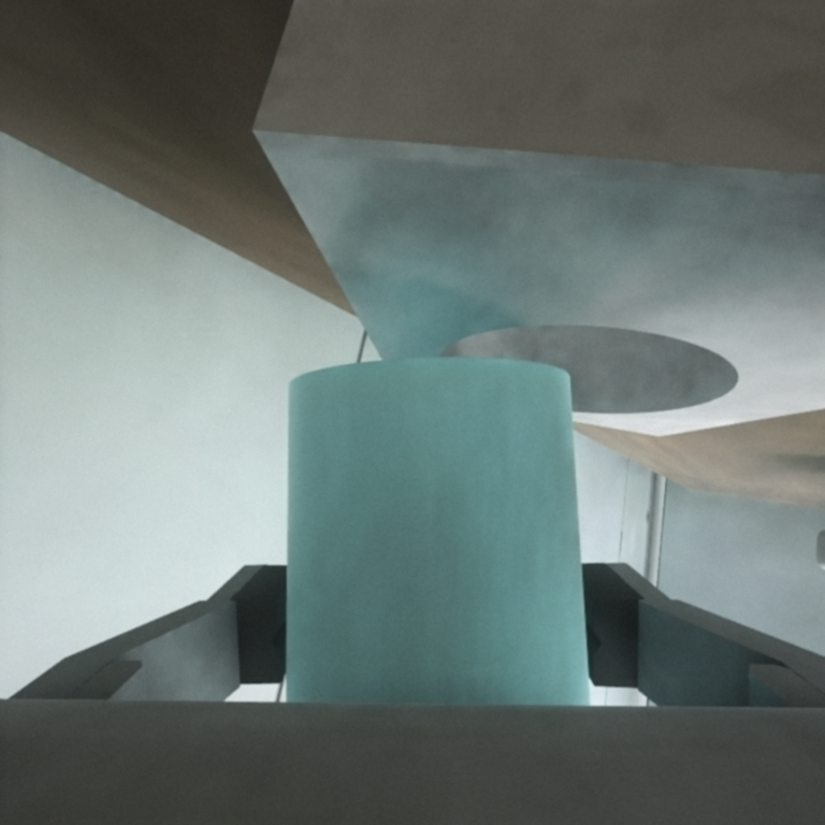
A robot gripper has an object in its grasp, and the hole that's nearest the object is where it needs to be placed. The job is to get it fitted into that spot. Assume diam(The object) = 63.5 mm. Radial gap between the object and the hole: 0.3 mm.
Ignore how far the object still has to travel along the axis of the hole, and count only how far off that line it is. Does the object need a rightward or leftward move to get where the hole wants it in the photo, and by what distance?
Rightward, 32 mm

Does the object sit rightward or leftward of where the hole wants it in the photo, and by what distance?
Leftward, 32 mm

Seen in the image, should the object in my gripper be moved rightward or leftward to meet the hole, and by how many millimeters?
Rightward, 32 mm

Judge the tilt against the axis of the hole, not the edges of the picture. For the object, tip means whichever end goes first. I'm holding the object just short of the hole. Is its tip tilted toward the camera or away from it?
Toward the camera.

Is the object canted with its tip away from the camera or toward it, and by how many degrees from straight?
Tip toward the camera, 7°

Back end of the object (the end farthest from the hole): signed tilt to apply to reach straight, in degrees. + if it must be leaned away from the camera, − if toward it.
-7°

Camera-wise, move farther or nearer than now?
Farther

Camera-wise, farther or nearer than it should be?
Nearer

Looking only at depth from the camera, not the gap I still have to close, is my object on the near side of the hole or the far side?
It's on the near side.

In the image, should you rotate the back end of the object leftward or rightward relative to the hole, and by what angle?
Leftward, 12°

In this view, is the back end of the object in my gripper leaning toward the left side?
No

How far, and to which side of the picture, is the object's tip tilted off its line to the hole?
12° to the left
